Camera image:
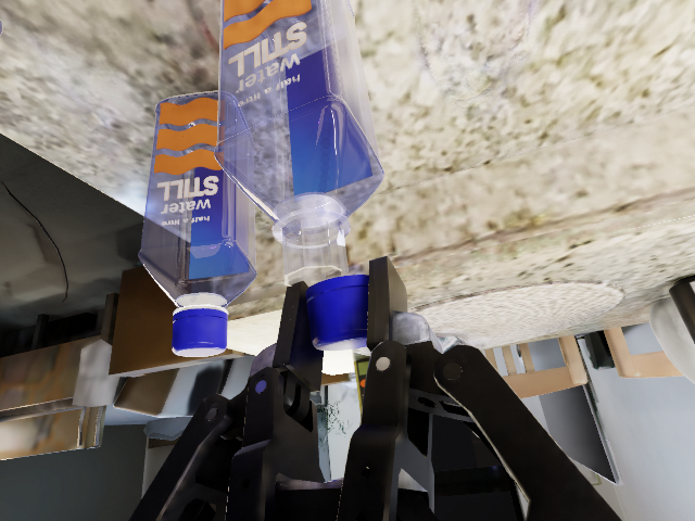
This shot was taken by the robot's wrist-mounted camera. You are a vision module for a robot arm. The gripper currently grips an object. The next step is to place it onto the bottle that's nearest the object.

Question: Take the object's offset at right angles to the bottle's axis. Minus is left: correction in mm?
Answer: -10.8 mm

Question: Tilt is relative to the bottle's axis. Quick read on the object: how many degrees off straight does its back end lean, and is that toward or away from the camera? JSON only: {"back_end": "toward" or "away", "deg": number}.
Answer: {"back_end": "away", "deg": 3}

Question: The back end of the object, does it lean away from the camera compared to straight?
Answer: Yes

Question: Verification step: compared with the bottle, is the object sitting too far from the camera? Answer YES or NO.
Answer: YES
